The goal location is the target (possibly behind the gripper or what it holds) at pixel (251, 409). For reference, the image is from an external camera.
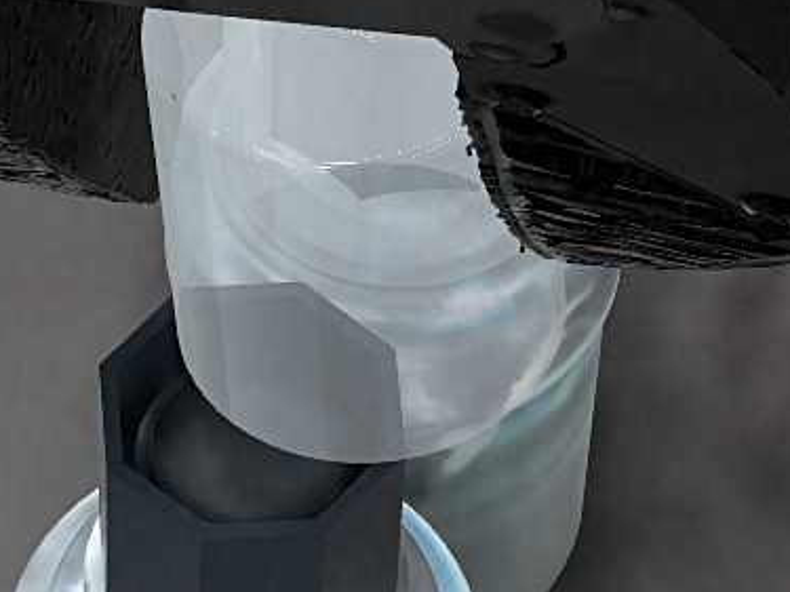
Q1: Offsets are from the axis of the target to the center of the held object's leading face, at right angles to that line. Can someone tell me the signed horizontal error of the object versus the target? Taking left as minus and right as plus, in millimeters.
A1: +9.2 mm
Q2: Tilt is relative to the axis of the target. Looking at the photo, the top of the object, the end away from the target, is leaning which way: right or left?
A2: left
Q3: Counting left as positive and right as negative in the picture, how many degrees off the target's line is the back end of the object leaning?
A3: 5°
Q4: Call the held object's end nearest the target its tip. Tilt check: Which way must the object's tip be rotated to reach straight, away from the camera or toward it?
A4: The tip must be rotated 6° away from the camera.
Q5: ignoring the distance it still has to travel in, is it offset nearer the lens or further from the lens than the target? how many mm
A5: further from the lens, 7.0 mm
